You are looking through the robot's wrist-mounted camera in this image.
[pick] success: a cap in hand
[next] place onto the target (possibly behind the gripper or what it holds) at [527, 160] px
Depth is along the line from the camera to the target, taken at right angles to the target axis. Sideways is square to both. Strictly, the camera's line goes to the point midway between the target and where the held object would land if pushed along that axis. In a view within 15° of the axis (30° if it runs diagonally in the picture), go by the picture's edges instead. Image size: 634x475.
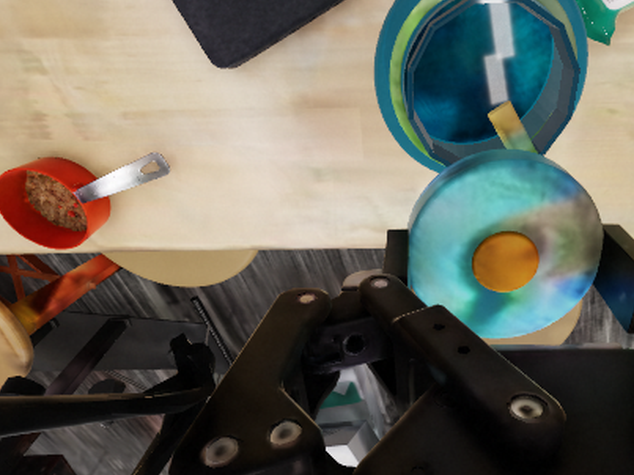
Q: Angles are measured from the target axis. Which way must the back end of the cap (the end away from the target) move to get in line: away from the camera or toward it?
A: Away from the camera

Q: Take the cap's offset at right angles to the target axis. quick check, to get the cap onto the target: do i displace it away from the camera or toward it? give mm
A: toward the camera, 17.0 mm

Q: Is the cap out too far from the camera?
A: Yes

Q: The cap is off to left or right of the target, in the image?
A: Left

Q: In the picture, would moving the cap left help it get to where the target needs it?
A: No

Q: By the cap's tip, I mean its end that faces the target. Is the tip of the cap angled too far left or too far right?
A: Too far left

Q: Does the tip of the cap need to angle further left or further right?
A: Further right

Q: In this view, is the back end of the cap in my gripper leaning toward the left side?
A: No
